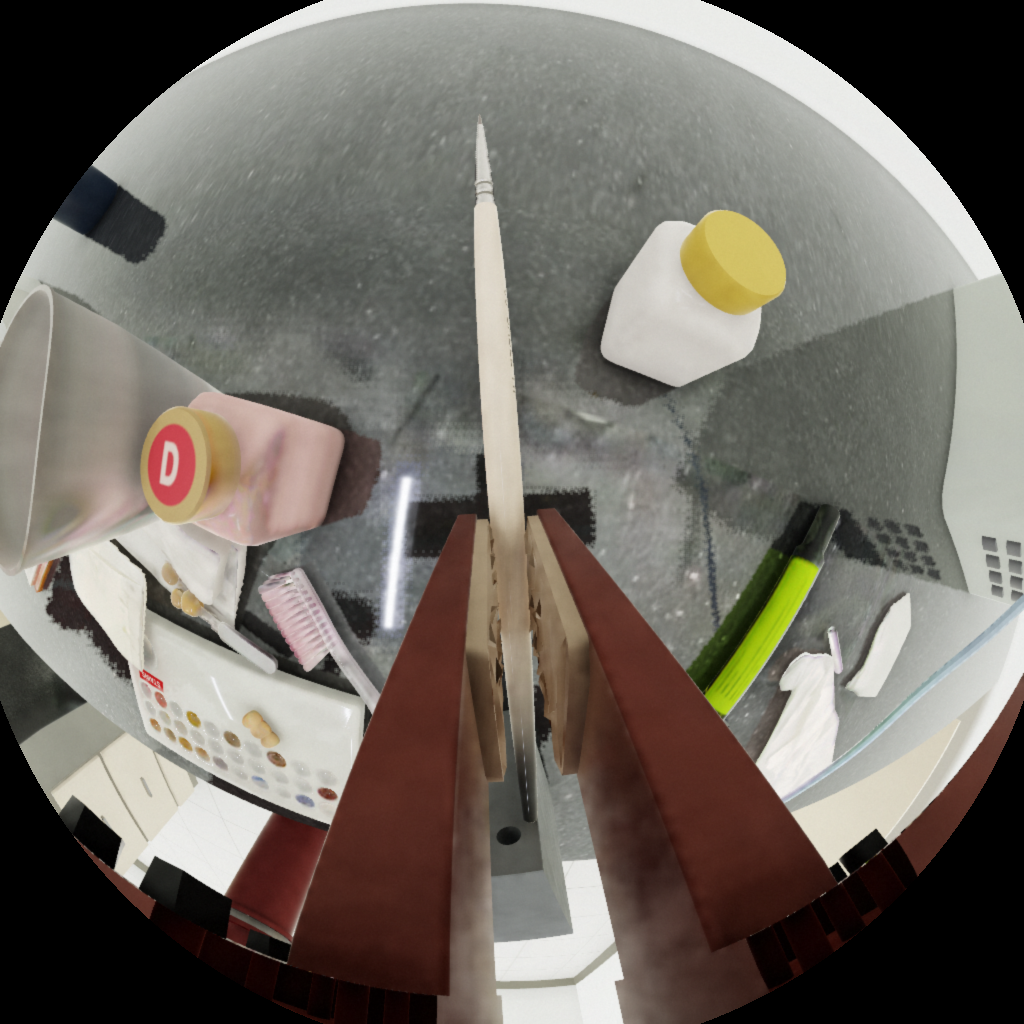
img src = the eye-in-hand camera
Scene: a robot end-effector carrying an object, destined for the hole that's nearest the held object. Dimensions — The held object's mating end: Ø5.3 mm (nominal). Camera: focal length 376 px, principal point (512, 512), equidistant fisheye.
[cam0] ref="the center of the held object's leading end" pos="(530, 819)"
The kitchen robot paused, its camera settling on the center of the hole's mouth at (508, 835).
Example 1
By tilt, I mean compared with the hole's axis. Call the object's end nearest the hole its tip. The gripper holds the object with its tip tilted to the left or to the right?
The tip is tilted to the left.
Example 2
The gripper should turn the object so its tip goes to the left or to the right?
So the tip goes to the right.
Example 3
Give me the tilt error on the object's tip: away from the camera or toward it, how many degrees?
Away from the camera, 3°
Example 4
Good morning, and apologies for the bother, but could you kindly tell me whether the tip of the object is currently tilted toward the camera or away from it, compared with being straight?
Away
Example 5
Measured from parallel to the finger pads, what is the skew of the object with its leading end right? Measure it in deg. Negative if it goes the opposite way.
0
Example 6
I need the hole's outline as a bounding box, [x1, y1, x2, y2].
[496, 826, 521, 845]
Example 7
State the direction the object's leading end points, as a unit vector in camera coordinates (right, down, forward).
[0.07, 0.99, 0.10]
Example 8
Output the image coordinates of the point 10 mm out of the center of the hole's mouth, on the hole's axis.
(499, 816)
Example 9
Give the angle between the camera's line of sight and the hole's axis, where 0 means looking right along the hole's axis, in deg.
37°
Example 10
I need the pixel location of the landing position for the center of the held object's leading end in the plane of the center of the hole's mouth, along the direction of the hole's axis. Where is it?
(532, 824)
